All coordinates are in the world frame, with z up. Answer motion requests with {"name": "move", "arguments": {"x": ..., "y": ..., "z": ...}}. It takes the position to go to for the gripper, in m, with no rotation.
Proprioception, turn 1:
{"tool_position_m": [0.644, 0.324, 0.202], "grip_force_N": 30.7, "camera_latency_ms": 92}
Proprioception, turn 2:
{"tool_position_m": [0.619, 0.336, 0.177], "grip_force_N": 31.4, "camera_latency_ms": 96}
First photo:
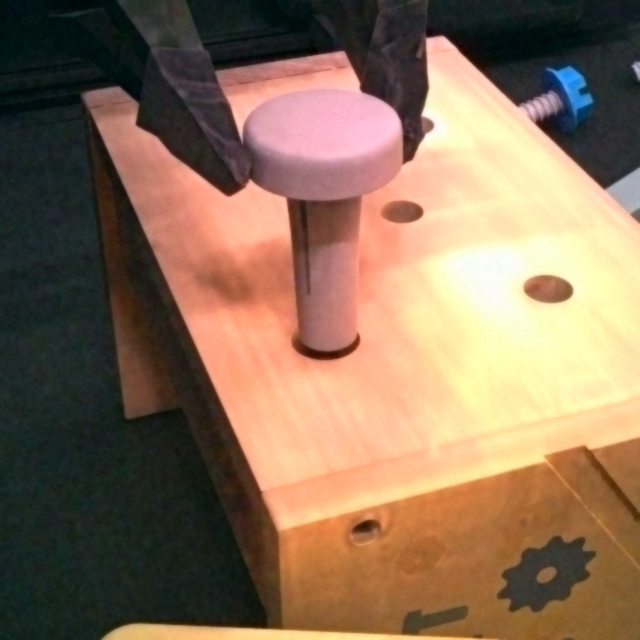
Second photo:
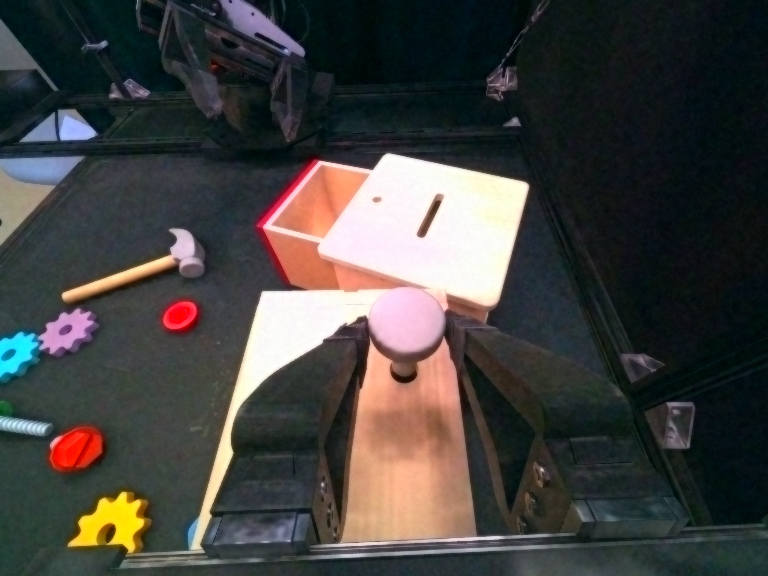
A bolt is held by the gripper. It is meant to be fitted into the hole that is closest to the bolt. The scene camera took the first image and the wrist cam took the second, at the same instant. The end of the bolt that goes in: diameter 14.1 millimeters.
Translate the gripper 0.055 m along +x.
{"name": "move", "arguments": {"x": 0.674, "y": 0.336, "z": 0.177}}
